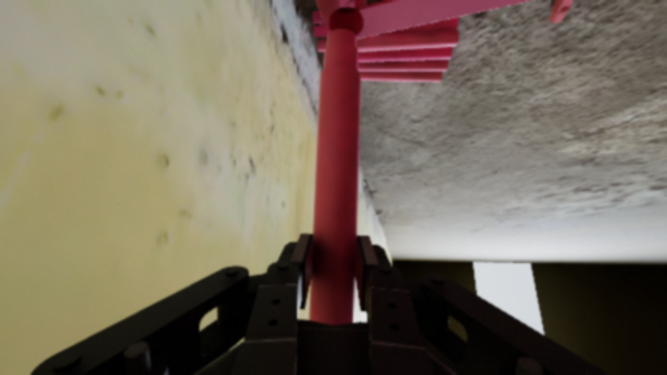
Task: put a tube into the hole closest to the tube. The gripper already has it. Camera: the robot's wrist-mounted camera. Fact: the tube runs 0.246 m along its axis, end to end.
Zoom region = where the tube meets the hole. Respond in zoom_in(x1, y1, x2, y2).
zoom_in(250, 0, 420, 170)
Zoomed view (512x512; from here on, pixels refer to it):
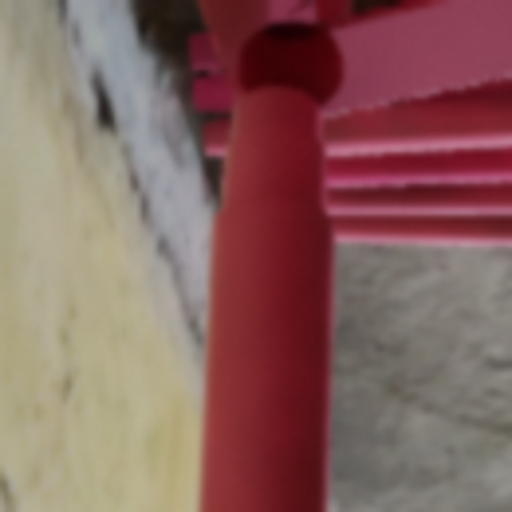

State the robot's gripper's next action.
Swing the tube's rear end 13 degrees closer to the camera, pivoting on its leading end. Move the tube 2.4 mm right and 4.6 mm closer to the camera. Then slide it straight in.
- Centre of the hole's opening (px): (290, 70)
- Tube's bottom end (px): (277, 116)
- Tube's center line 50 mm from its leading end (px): (268, 352)
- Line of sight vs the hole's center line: 40 degrees
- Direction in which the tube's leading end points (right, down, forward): [0.04, -0.99, 0.12]
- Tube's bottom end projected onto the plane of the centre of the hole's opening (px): (278, 89)
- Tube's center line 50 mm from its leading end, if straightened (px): (268, 323)
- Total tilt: 13 degrees
